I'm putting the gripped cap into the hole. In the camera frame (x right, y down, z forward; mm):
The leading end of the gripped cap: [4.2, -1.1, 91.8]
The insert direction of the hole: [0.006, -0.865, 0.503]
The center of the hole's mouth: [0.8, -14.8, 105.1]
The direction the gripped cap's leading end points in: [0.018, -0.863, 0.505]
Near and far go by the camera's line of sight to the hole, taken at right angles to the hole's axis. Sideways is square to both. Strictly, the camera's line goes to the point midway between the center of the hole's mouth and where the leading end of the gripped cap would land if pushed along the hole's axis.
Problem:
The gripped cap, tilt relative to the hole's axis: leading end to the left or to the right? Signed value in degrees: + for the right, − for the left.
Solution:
1
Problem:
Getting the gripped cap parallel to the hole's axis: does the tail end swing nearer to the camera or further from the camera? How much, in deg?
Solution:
0°
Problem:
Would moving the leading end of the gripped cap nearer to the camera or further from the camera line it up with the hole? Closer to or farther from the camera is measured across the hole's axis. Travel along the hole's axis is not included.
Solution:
further
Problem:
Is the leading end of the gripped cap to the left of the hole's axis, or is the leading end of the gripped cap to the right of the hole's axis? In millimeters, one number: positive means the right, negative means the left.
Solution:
3.5
